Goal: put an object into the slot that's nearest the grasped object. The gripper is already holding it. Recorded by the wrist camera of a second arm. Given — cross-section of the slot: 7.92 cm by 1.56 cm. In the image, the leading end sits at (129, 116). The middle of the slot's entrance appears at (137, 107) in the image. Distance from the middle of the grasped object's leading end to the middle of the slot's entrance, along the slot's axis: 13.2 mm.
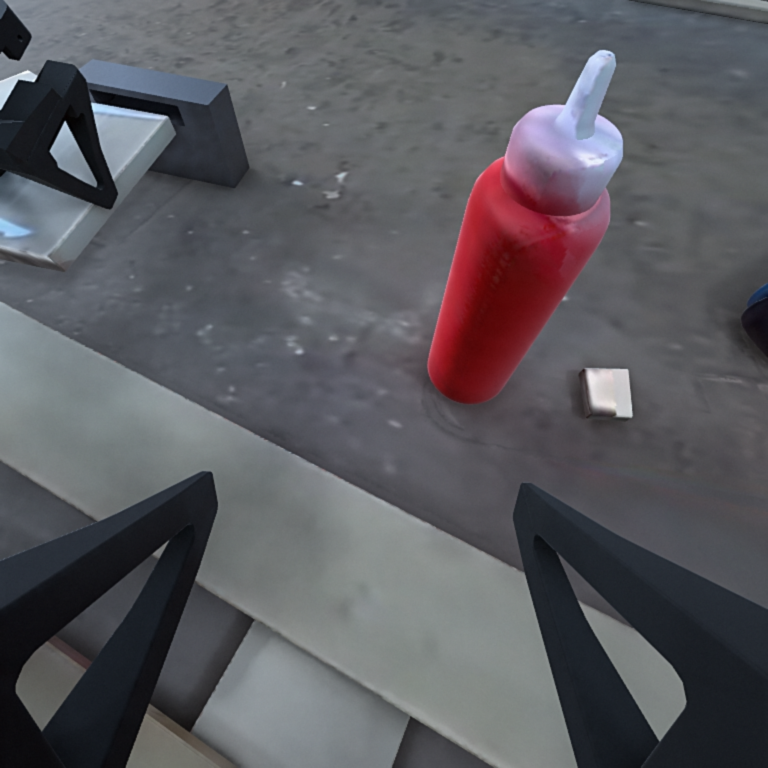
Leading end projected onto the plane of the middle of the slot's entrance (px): (137, 108)
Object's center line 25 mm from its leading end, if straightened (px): (111, 133)
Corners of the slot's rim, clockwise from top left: (88, 88), (177, 105), (185, 126), (99, 109)
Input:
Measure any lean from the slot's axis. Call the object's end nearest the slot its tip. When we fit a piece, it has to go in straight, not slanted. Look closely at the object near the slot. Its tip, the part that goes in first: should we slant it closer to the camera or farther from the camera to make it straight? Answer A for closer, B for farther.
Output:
B
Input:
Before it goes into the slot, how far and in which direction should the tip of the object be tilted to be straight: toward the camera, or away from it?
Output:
2° away from the camera
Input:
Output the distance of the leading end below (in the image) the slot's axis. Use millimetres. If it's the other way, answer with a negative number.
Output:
+0.5
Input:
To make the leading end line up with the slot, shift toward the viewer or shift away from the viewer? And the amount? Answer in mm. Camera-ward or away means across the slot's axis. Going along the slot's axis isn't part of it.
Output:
0.2 mm toward
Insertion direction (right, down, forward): [0.25, -0.84, 0.48]
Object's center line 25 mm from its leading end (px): (112, 135)
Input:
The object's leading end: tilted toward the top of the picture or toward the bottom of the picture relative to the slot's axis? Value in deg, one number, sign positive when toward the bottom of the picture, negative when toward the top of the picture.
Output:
-3
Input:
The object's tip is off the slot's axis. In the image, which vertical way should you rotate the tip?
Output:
Down
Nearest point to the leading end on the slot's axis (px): (128, 116)
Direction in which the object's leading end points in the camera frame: [0.24, -0.87, 0.42]
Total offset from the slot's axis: 0.5 mm
